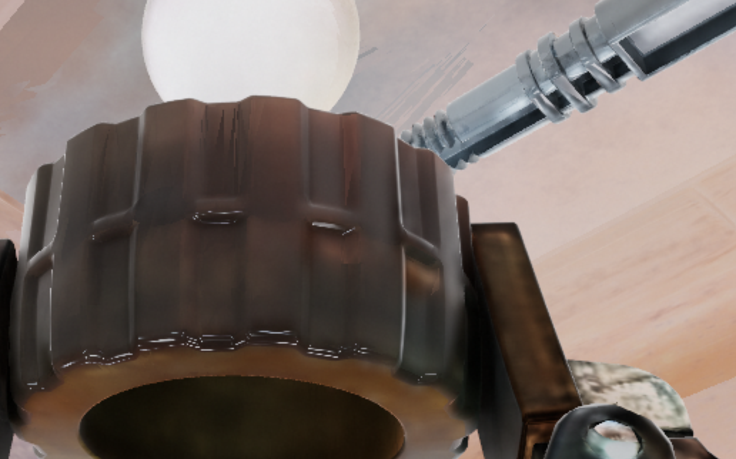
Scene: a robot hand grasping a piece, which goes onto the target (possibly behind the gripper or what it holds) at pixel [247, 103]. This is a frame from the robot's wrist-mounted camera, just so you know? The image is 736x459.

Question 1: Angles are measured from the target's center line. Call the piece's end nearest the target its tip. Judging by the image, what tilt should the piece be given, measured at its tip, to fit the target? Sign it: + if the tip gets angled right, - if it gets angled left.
1.7°

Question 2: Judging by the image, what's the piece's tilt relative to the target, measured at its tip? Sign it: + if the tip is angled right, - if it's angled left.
-1.7°

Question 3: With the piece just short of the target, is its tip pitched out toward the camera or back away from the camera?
Out toward the camera

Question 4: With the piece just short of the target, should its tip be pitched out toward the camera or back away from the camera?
Back away from the camera
